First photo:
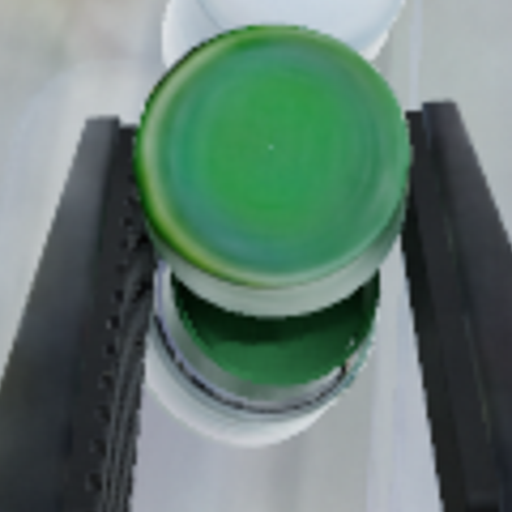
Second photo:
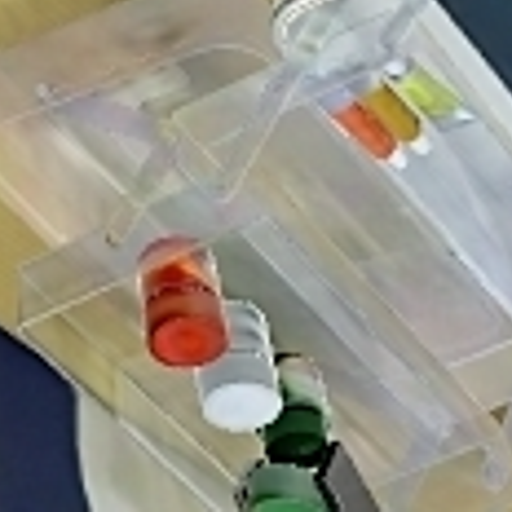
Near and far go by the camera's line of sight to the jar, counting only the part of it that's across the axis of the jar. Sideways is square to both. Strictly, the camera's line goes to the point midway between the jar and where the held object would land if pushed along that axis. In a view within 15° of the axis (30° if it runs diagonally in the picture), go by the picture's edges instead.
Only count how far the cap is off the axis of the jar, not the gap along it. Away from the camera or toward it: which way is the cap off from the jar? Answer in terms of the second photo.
toward

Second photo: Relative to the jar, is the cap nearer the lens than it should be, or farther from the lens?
Nearer

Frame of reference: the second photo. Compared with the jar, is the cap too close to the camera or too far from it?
Too close

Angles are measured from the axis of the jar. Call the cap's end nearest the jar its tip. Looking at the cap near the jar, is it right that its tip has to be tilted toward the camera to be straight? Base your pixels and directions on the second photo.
No

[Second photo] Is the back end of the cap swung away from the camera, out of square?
Yes

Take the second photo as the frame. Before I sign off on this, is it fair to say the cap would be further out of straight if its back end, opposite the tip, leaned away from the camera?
Yes

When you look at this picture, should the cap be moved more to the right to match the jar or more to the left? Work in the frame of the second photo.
right

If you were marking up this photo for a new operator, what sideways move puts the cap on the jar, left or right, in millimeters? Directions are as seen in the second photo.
Right, 6.1 mm

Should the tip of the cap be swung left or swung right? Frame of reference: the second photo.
It should be swung left.

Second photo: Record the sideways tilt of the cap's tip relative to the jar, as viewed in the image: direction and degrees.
Right, 11.3°
